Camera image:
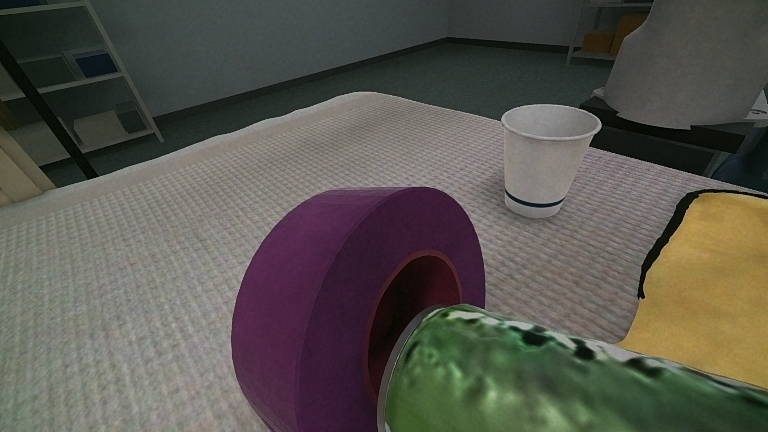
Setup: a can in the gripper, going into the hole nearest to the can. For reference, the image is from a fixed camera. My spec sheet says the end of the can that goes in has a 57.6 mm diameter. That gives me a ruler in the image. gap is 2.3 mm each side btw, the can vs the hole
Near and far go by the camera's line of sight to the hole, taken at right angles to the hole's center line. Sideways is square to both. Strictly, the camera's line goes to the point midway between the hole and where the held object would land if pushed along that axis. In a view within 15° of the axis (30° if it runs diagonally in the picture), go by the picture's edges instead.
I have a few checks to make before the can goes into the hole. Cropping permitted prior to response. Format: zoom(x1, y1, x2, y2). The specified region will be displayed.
zoom(190, 102, 520, 432)
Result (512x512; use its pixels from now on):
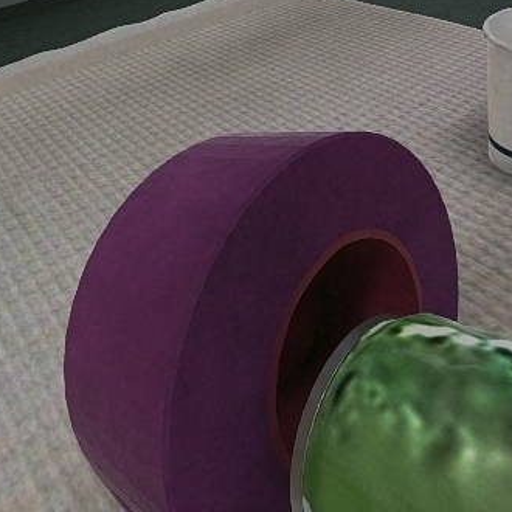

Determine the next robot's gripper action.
Move the can 15.0 mm up in the image and 7.1 mm farther from the camera. Then push it straight in.
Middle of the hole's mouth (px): (359, 354)
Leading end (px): (366, 426)
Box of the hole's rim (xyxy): [276, 238, 419, 476]
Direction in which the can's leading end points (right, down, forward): [-0.74, -0.07, 0.67]
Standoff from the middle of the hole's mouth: 12.4 mm
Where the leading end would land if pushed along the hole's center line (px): (325, 406)
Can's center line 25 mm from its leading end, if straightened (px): (470, 476)
